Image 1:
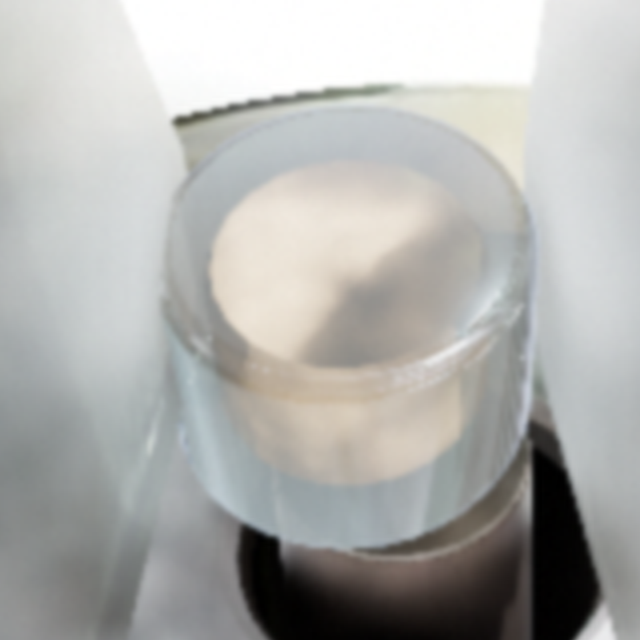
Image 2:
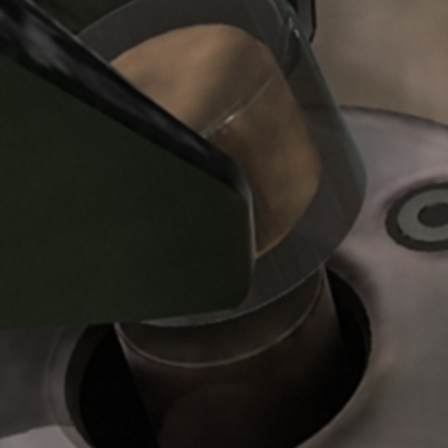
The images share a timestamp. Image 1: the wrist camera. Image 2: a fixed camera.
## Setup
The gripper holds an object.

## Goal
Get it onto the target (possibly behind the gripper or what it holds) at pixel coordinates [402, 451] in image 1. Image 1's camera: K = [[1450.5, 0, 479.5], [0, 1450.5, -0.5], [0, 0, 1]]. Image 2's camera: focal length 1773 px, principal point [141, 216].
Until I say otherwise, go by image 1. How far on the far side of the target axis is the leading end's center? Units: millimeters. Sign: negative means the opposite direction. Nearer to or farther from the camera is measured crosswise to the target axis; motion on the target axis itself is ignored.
1.9

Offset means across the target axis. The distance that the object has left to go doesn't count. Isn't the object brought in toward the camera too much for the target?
No

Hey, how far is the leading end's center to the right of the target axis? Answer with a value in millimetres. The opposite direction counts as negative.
-3.0

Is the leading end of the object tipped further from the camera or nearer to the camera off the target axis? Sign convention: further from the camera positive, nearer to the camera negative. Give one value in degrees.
10

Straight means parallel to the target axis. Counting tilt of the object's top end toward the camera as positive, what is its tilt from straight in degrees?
10°
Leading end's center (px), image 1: [355, 392]
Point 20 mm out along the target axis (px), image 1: [390, 228]
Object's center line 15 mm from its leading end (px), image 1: [346, 250]
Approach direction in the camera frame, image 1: [0.01, 0.87, 0.49]
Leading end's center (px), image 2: [230, 223]
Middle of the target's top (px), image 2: [216, 286]
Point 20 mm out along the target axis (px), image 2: [157, 100]
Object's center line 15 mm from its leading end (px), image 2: [158, 88]
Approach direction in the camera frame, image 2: [0.25, 0.75, 0.62]
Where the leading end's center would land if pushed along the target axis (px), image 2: [241, 260]
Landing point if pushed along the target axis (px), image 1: [358, 435]
